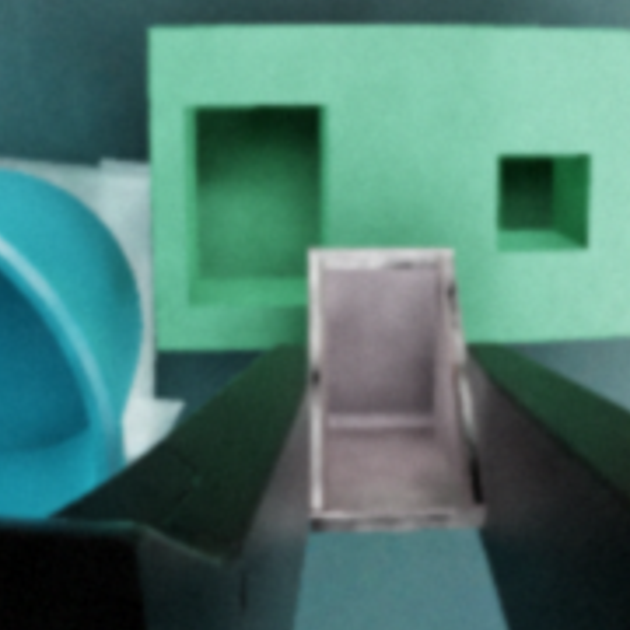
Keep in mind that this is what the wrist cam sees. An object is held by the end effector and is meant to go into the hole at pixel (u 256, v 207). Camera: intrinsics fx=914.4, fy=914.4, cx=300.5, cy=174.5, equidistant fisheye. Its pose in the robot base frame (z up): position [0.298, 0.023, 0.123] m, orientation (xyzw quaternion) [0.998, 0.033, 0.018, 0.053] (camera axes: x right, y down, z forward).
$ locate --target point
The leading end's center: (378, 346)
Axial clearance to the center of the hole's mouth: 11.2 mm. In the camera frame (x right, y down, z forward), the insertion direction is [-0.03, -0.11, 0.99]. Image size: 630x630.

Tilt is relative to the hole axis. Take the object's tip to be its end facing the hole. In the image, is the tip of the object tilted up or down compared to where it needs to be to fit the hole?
down
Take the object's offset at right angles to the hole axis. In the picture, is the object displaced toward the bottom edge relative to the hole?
Yes
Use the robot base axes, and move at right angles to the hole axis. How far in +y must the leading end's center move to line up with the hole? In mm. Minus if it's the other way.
16.0
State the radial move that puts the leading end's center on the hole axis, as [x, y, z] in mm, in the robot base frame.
[-17.3, 16.0, 0.0]
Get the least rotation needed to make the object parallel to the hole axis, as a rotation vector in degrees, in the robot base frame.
[3, 3, 0]
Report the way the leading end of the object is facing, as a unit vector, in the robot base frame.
[0.04, -0.06, -1.00]
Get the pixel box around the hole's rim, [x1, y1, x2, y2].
[183, 104, 328, 306]
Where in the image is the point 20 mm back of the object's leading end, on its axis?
(392, 386)
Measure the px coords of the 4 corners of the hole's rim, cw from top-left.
(183, 106), (327, 104), (328, 305), (188, 306)
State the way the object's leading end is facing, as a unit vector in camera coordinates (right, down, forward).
[0.01, -0.04, 1.00]
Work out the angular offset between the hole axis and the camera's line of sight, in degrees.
8
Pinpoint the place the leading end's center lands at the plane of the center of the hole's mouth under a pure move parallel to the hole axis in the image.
(369, 323)
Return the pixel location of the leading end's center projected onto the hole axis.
(255, 219)
